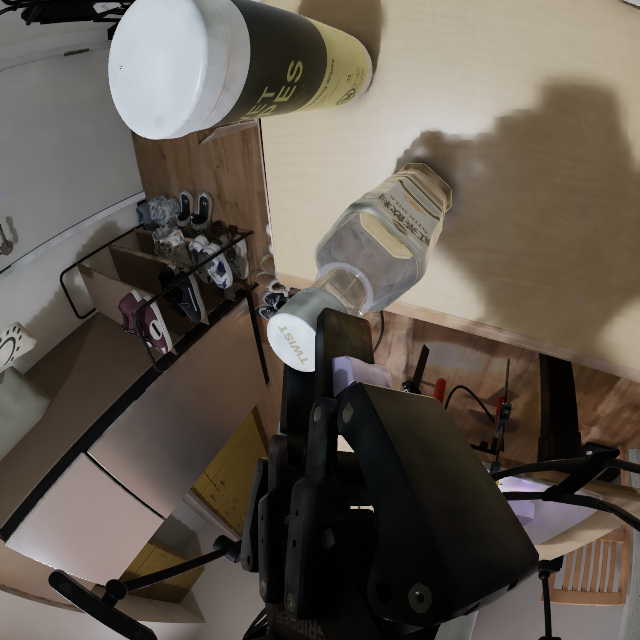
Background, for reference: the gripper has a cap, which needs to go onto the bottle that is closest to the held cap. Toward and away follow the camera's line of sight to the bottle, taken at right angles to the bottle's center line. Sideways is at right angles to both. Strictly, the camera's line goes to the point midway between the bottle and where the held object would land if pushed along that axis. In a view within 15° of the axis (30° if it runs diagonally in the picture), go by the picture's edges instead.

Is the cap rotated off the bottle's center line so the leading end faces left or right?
Right
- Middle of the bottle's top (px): (325, 313)
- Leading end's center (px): (320, 318)
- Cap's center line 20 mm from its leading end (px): (296, 343)
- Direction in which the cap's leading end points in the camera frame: [0.51, -0.50, 0.70]
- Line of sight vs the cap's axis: 45°
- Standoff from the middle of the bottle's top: 3.1 mm
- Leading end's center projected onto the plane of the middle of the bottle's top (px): (323, 315)
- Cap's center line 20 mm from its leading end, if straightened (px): (298, 346)
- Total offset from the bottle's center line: 1.7 mm
